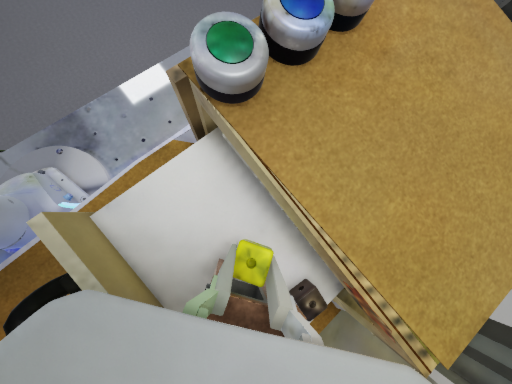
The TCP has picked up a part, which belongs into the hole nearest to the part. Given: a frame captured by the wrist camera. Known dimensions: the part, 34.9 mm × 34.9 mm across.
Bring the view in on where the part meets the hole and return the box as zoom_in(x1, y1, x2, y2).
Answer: zoom_in(200, 240, 300, 340)
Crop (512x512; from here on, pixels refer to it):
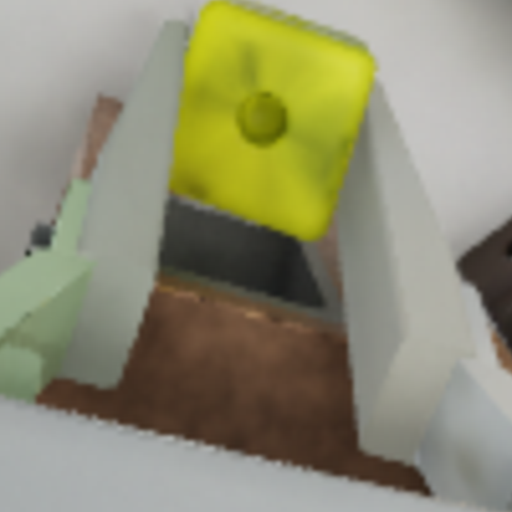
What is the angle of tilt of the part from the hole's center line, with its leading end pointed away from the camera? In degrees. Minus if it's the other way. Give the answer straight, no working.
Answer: -1
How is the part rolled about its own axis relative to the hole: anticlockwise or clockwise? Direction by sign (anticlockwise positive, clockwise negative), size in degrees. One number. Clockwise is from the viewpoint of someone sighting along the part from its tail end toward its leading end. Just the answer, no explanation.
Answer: -11
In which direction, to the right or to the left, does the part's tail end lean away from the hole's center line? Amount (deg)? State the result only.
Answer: 1° right
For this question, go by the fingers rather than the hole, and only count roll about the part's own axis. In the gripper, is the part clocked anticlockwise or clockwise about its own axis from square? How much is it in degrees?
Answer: 10° clockwise
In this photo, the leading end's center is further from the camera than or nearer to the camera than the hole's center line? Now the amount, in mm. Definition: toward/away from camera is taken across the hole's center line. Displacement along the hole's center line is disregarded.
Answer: Unclear from this view: probably between 11 mm nearer and 2 mm further. I'd look again from closer, or from another side.
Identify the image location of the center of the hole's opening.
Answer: (223, 245)
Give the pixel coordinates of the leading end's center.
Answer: (237, 194)
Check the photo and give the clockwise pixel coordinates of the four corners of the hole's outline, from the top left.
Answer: (133, 188), (297, 237), (329, 313), (131, 256)
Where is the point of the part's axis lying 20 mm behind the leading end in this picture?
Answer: (270, 92)
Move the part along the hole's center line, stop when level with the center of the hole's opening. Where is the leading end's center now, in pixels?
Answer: (221, 245)
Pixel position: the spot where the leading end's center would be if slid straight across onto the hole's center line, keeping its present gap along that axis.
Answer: (239, 195)
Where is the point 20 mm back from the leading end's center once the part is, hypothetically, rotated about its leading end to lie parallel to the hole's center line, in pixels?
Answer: (269, 92)
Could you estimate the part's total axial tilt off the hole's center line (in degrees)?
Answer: 1
